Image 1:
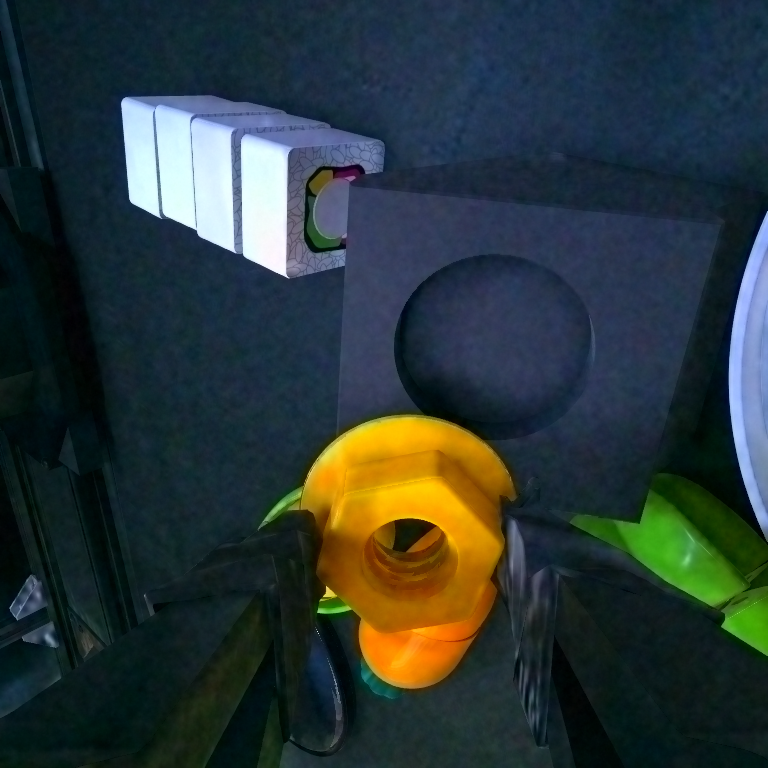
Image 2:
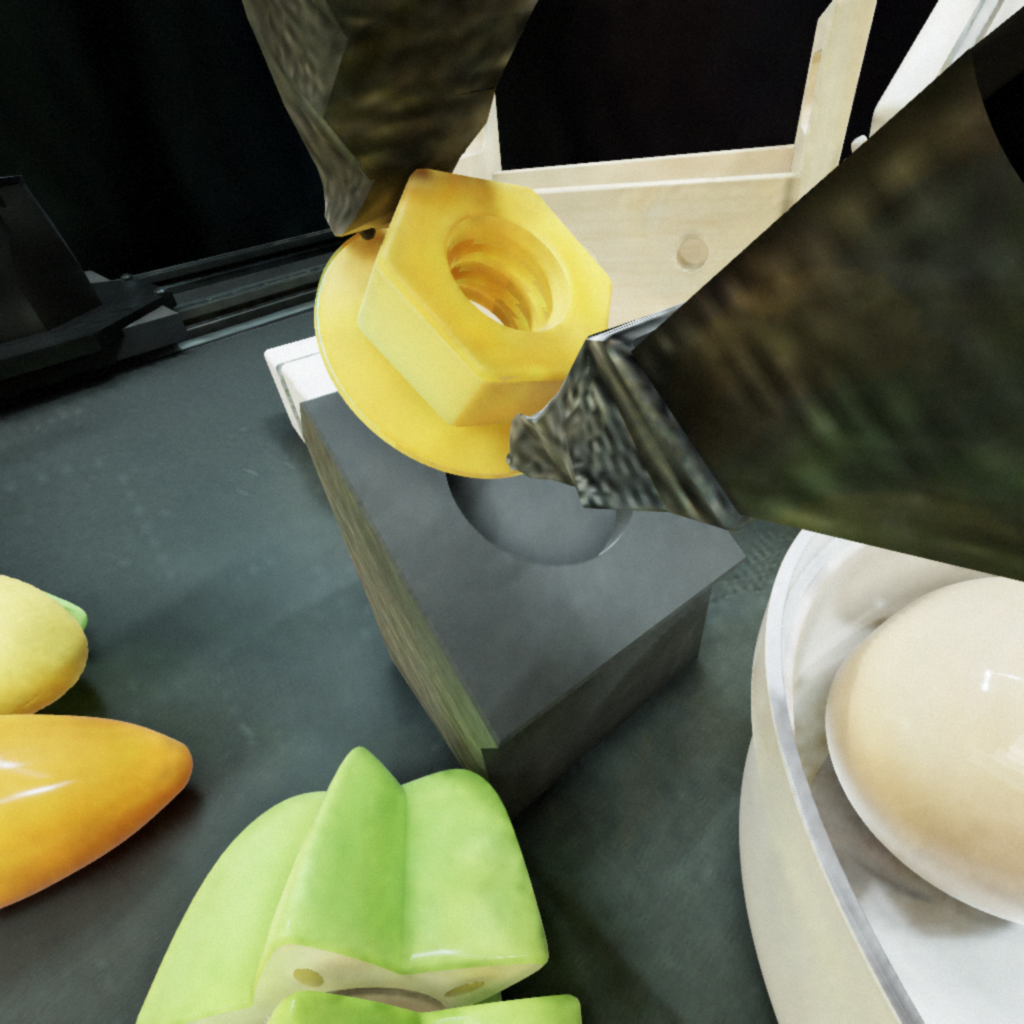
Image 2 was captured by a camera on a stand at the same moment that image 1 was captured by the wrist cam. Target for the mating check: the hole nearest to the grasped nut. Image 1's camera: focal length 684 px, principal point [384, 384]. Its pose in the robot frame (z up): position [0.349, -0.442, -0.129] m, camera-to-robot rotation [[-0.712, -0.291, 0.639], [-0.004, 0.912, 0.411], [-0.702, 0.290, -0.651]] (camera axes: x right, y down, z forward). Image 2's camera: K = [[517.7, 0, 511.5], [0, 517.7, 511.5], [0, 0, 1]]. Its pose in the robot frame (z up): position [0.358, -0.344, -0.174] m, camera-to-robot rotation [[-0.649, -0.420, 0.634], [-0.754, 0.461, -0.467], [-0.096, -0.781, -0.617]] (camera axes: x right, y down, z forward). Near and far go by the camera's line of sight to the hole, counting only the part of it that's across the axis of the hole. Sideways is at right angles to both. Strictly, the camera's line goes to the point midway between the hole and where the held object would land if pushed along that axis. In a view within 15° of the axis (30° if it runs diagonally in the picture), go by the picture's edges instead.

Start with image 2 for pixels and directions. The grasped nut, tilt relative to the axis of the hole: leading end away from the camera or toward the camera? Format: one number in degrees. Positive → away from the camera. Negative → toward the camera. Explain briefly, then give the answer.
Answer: Leading end at [466, 345]
10 mm back along its center line: [501, 289]
If it were straight, that would be at [486, 279]
The difference has a component of 0.1 px toward the camera
At about 6.69 px/mm, that's 0.1 / 6.69 = 0.0 mm
Its rear end leans asin(0.0 / 10) = 0° that way
Answer: 0
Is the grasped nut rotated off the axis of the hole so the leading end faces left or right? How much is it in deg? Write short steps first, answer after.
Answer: Leading end at [466, 345]
10 mm back along its center line: [501, 289]
If it were straight, that would be at [486, 279]
The difference has a component of 16.7 px right
At about 9.8 px/mm, that's 16.7 / 9.8 = 1.7 mm
Its rear end leans asin(1.7 / 10) = 10° that way, so its leading end points left
Answer: left, 10 degrees
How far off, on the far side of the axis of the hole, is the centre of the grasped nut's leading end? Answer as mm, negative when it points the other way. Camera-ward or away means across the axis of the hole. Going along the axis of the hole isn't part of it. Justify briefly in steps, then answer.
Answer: Image 2: leading end at [466, 345], hole at [544, 468]
Image 1: leading end at [408, 515], hole at [492, 352]
Let g be the gap along the axis, d the offset away from image 2's camera, and s the offset to the right in image 2
s ≈ -18.3 mm
In image 2 it looks 6.3 mm out along the axis: 0.58 g + 0.8 d + 0.14 s = 6.3
In image 1 it looks 26.5 mm out along the axis: 0.36 g - 0.82 d - 0.45 s = 26.5
Solving: g = 28.7 mm, d = -9.7 mm
Answer: -9.7
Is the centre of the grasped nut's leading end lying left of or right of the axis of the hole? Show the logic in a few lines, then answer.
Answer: Leading end at [466, 345], hole at [544, 468]
Gap along the axis ≈ 28.4 mm
Pushed straight in, it lands at [429, 460]
Its miss has a component of 105.5 px left
Scale that way ≈ 5.77 px/mm
Offset = 105.5 / 5.77 = 18.3 mm
Answer: left
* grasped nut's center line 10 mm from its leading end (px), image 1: [409, 550]
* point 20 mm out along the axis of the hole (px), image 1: [488, 399]
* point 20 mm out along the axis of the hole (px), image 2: [592, 404]
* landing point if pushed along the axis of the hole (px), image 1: [427, 431]
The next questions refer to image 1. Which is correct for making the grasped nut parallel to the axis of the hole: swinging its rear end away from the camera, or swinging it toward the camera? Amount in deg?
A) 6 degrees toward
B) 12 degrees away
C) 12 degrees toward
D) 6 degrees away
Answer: D
